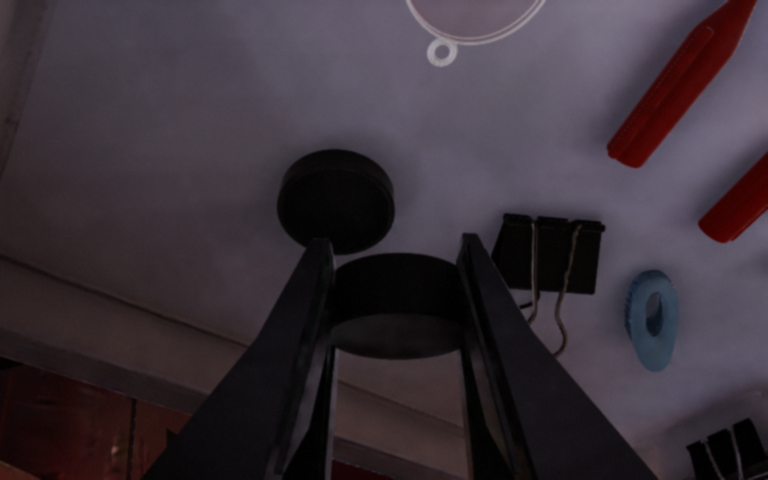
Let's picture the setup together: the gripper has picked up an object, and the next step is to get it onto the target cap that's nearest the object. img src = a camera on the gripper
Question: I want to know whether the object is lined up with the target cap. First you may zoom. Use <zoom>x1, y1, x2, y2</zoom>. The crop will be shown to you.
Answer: <zoom>150, 50, 580, 480</zoom>
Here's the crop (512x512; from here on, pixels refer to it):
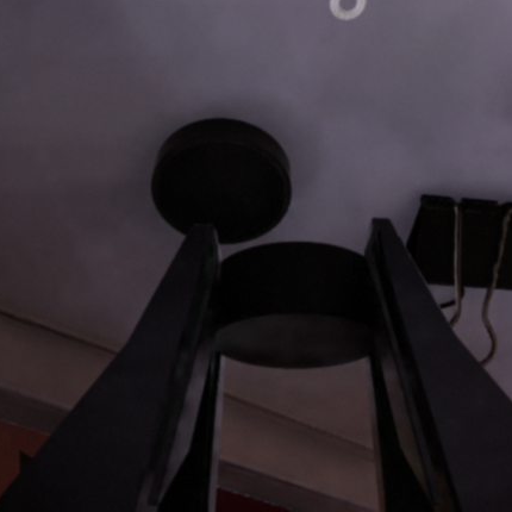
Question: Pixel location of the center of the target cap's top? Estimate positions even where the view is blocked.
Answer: (221, 195)
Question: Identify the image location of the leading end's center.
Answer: (295, 278)
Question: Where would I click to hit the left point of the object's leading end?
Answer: (213, 276)
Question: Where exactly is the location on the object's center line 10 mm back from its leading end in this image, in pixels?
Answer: (296, 328)
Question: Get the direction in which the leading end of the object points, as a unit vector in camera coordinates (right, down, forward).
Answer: [0.01, -0.87, 0.49]
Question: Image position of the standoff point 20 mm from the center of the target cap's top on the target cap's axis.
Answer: (216, 259)
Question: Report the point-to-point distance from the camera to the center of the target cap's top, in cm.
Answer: 13.8 cm
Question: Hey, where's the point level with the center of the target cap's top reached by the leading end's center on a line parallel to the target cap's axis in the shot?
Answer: (291, 191)
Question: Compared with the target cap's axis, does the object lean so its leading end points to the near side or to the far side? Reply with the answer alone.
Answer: near side
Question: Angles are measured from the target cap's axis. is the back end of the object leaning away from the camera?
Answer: yes
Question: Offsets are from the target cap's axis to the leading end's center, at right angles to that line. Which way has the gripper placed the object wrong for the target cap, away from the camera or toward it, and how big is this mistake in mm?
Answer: Toward the camera, 1 mm.
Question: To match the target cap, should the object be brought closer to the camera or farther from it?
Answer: Farther
